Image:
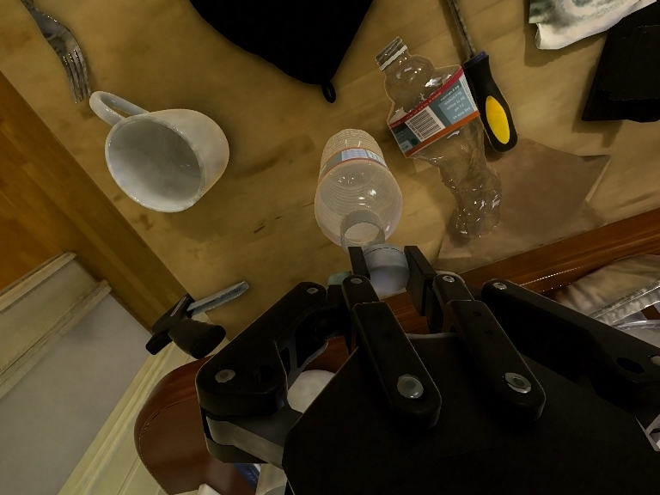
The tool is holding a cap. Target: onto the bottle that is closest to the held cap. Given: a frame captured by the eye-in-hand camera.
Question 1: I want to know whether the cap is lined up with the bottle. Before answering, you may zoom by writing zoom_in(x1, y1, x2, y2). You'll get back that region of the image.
zoom_in(330, 190, 450, 310)
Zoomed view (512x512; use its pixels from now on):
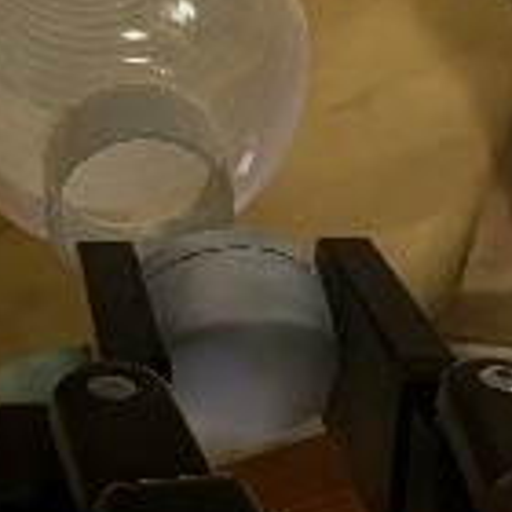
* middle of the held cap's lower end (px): (216, 299)
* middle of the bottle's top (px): (140, 215)
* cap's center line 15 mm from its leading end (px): (237, 389)
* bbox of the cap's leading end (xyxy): [114, 226, 318, 364]
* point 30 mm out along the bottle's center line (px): (158, 339)
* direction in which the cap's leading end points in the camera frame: [-0.05, -0.70, 0.71]
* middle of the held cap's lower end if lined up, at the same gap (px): (147, 265)
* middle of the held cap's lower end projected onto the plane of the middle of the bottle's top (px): (205, 248)
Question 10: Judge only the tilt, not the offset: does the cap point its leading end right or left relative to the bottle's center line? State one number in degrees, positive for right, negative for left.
-0.8
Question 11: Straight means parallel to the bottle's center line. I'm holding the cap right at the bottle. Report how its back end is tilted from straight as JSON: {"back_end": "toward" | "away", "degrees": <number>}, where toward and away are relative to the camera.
{"back_end": "away", "degrees": 15.0}
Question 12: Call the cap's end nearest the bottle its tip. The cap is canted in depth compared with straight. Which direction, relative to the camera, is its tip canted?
Toward the camera
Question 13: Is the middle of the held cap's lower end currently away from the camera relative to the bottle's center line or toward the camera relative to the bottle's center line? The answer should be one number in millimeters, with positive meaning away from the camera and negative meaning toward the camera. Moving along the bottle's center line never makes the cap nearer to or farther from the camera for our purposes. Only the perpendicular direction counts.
7
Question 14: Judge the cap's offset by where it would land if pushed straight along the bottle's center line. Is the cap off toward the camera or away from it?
away
